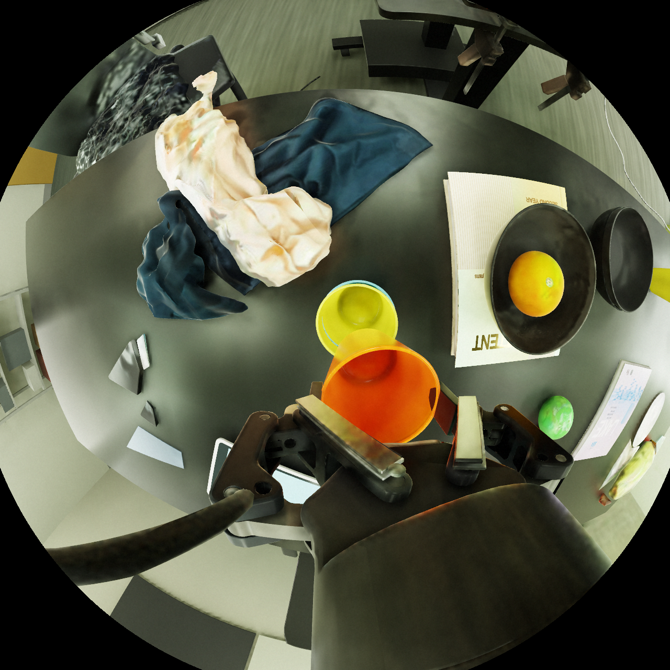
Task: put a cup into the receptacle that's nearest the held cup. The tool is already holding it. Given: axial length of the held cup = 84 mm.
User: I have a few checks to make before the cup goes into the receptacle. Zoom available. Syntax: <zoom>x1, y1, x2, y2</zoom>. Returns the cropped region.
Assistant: <zoom>280, 250, 470, 440</zoom>
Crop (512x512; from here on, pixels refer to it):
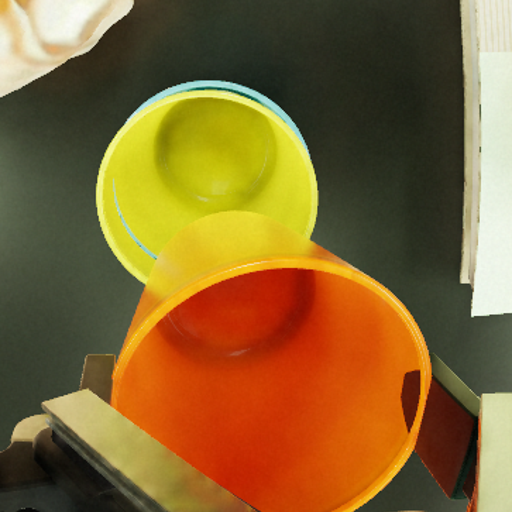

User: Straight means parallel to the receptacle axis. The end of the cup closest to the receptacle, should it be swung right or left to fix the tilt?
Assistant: It should be swung right.

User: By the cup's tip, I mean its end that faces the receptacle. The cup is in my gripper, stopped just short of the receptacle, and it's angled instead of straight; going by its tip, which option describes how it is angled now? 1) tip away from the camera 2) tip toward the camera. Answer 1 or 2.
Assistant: 1

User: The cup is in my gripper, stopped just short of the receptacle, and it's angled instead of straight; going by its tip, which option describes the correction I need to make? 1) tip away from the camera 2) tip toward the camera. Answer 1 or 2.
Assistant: 2

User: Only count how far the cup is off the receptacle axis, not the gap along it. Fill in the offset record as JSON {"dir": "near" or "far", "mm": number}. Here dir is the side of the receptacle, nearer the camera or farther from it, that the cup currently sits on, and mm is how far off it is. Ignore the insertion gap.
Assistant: {"dir": "far", "mm": 26}
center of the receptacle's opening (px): (206, 202)
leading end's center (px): (231, 287)
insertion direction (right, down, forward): [0.13, -0.33, 0.93]
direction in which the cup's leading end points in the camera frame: [-0.01, -0.28, 0.96]
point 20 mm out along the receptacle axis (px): (202, 221)
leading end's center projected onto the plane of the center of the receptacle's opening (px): (231, 274)
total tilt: 9°
